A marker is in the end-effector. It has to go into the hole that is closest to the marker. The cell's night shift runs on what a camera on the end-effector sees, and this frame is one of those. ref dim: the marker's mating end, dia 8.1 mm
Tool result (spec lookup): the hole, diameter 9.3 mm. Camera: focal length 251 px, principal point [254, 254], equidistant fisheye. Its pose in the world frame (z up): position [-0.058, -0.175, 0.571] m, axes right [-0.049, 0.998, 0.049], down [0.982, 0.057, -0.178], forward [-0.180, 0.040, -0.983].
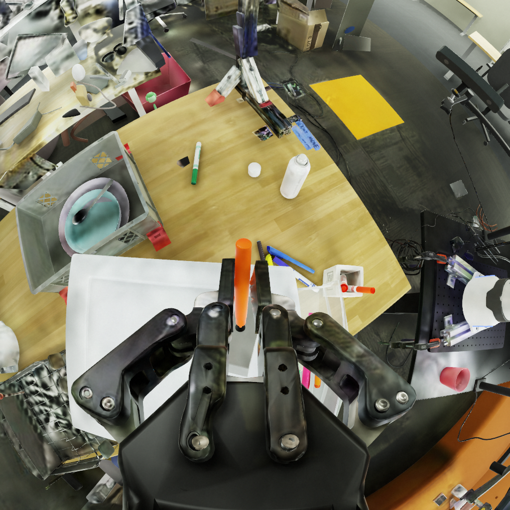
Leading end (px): [240, 326]
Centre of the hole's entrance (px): [240, 327]
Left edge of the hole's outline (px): [235, 327]
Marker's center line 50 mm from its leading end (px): [241, 294]
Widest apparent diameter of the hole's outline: 10 px
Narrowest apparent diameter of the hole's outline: 9 px
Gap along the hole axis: 18 mm
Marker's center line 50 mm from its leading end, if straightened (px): [242, 290]
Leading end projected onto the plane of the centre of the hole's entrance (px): [240, 336]
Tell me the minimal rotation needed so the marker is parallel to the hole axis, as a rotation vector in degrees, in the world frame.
[0, -4, 0]
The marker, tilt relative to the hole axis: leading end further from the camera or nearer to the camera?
Further
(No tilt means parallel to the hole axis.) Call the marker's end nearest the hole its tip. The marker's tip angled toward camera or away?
away
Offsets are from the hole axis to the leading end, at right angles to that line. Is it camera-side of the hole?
Yes.
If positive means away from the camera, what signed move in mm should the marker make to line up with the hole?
+9 mm
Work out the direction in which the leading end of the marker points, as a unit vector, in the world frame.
[0.52, 0.00, -0.85]
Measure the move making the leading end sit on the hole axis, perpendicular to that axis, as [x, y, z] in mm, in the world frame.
[-7.6, -0.3, -5.4]
